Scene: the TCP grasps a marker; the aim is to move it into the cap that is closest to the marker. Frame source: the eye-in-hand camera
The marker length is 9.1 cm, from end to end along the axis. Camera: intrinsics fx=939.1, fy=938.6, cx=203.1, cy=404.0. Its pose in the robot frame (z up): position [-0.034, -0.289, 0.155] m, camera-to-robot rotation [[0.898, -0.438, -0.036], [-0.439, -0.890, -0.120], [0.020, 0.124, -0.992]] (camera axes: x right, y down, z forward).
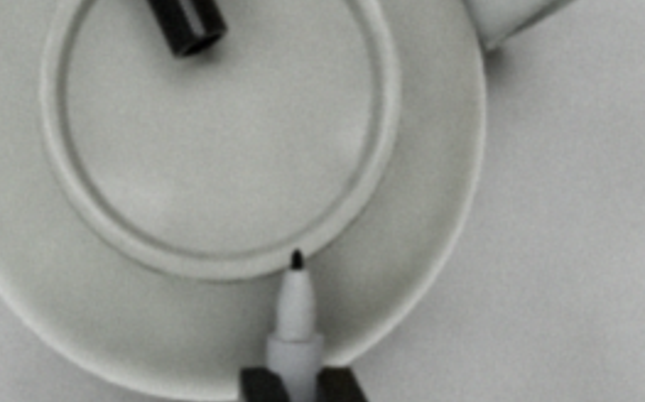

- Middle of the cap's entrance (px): [201, 44]
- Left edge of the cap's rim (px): [181, 55]
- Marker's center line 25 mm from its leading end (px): [293, 385]
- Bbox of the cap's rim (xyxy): [181, 33, 221, 56]
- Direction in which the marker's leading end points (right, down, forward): [0.00, -0.96, -0.29]
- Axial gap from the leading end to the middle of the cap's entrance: 36.7 mm
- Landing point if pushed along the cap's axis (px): [205, 49]
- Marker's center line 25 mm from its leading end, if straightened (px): [357, 374]
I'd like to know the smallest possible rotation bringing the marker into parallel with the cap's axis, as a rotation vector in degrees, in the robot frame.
[-10, 0, 25]
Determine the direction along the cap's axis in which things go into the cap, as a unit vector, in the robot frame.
[0.00, 1.00, 0.01]
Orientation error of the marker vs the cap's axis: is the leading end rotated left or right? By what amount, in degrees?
Right, 26 deg
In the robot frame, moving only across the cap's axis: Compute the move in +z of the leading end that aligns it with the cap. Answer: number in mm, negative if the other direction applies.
4.4
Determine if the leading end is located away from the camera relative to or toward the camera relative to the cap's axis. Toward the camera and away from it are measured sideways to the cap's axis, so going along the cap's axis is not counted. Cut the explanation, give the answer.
Away
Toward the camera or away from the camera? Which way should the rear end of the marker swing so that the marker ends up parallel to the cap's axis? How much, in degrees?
Toward, 7 deg
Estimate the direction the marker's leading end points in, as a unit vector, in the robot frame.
[0.43, 0.89, 0.17]
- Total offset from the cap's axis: 4.4 mm
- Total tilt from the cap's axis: 27 deg
